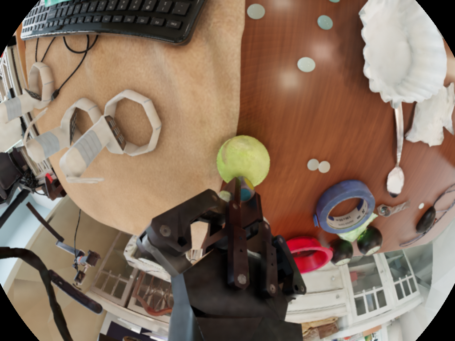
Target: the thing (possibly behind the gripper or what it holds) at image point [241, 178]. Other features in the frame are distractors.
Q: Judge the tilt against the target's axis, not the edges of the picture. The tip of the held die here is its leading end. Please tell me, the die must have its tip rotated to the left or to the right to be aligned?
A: To the right.

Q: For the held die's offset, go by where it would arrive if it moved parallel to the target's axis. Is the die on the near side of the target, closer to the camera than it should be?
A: No

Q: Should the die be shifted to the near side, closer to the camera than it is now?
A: Yes

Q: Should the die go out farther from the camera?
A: No
